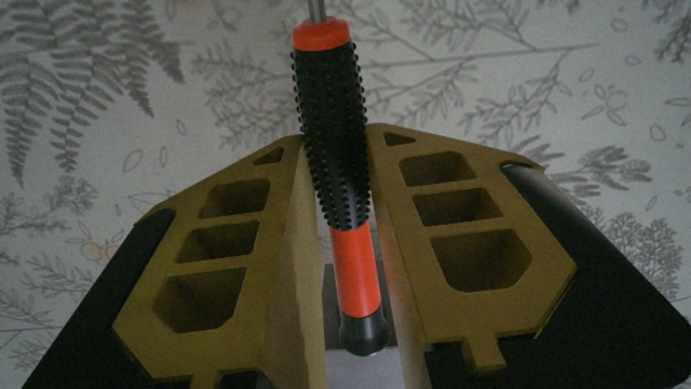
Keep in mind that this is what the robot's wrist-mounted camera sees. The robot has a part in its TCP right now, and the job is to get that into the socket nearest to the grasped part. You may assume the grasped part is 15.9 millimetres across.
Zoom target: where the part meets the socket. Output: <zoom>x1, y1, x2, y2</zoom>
<zoom>230, 139, 480, 389</zoom>
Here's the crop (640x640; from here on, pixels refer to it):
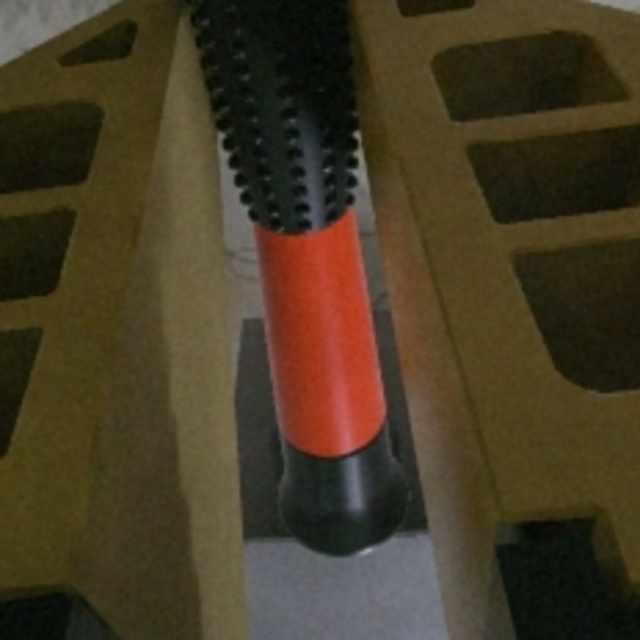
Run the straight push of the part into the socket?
Not yet. Swing the part's rear end 3.0° further from the camera, pivoting on its leading end. Move the part 9.6 mm further from the camera. Then slide it straight in.
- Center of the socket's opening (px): x=333, y=446
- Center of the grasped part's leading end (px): x=344, y=504
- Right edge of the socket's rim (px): x=399, y=435
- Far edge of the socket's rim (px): x=325, y=397
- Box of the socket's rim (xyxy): [267, 396, 400, 502]
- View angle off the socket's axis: 41.1°
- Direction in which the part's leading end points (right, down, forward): [0.11, 0.79, 0.60]
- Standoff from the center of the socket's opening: 0.5 mm
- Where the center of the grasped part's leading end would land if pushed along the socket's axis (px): x=345, y=507
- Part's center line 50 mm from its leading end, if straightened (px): x=292, y=169
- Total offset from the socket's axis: 9.6 mm
